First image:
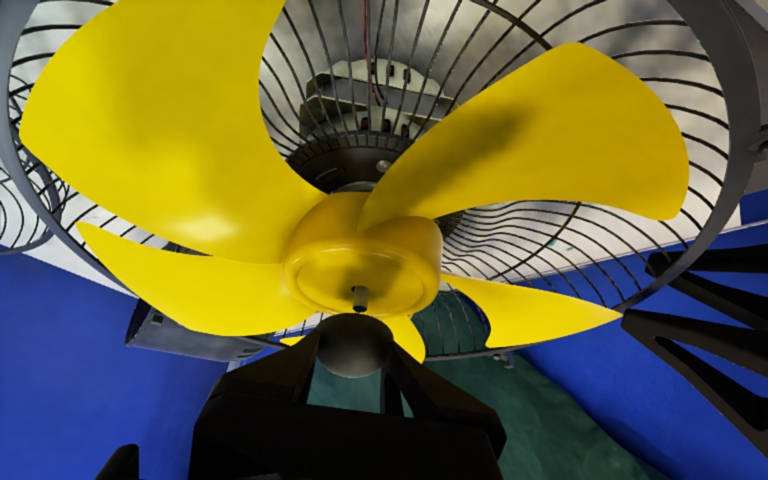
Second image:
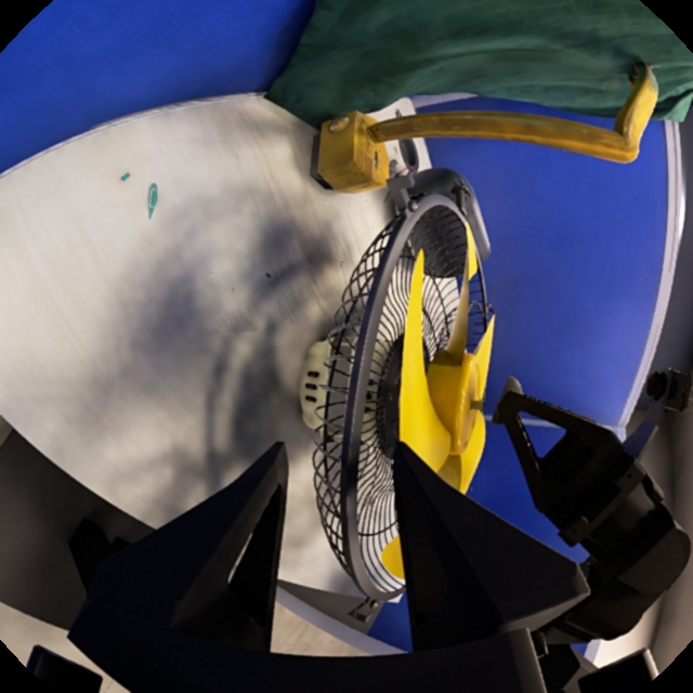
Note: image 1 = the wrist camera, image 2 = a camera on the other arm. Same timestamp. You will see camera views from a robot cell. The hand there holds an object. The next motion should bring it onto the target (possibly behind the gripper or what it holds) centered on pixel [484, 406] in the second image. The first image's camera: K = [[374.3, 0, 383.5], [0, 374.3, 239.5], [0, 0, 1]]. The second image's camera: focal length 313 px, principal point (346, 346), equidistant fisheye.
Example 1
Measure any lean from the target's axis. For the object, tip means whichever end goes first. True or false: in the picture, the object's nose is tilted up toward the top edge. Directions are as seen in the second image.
True
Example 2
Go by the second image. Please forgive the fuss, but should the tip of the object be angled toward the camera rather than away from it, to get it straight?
No
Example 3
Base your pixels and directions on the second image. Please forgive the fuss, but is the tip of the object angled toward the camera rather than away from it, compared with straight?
Yes
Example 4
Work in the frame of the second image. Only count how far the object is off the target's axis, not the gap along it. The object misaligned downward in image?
No
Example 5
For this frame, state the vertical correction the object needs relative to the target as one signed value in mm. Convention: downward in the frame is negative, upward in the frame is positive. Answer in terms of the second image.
-6.0 mm
